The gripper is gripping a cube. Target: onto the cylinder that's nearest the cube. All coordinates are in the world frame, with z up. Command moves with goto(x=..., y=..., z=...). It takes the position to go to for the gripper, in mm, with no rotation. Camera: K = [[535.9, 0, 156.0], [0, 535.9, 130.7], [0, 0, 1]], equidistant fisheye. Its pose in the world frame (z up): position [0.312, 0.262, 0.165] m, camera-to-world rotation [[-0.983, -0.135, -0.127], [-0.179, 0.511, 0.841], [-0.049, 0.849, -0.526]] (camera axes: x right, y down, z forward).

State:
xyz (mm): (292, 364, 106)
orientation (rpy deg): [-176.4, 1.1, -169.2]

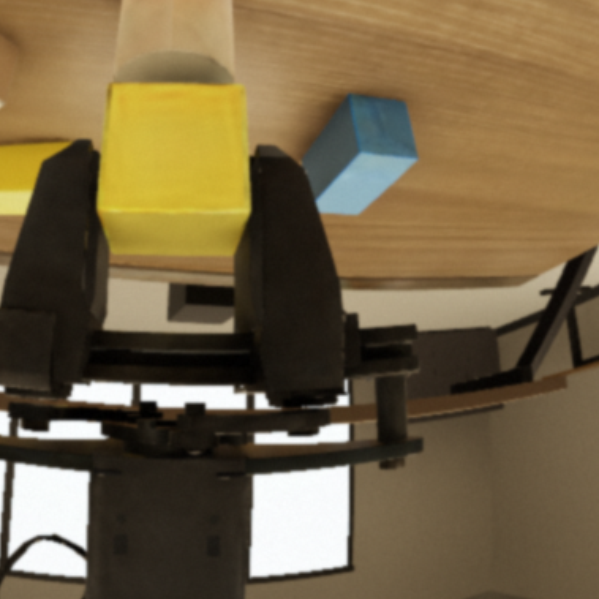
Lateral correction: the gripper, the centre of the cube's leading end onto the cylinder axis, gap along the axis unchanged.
goto(x=293, y=364, z=106)

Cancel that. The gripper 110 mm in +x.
goto(x=402, y=364, z=106)
